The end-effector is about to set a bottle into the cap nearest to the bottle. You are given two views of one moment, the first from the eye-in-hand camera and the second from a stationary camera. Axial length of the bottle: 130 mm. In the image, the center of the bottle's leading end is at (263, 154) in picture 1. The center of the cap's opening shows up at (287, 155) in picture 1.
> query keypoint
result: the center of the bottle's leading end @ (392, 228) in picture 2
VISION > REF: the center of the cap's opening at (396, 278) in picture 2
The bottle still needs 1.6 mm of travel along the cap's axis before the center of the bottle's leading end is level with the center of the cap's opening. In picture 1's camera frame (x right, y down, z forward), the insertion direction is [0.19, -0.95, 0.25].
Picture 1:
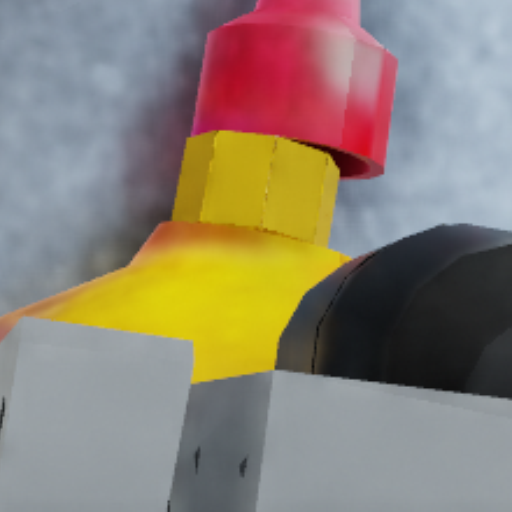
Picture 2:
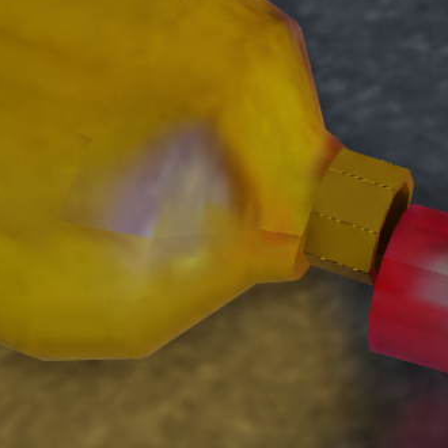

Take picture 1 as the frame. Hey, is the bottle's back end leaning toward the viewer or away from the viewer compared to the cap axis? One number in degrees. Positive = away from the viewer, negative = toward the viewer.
-4
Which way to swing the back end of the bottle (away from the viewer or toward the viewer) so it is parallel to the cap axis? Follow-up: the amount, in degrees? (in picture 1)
Away, 4°
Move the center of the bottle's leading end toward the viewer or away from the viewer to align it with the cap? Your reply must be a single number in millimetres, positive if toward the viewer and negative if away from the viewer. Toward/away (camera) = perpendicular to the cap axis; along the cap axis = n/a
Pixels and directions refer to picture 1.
-6.0
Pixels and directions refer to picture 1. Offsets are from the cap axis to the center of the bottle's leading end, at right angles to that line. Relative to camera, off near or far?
Near
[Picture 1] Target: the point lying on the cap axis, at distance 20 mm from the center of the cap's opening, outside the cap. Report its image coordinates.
(254, 351)
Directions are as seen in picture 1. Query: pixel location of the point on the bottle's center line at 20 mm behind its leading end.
(228, 354)
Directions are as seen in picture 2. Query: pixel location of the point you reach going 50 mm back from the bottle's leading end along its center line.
(39, 111)
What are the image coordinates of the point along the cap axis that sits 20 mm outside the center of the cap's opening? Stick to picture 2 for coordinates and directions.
(251, 236)
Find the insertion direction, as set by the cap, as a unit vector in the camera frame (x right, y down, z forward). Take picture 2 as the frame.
[0.94, 0.22, -0.25]
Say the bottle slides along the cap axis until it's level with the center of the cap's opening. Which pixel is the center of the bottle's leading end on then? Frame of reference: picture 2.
(403, 231)
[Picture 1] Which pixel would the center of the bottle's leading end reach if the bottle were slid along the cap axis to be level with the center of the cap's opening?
(266, 139)
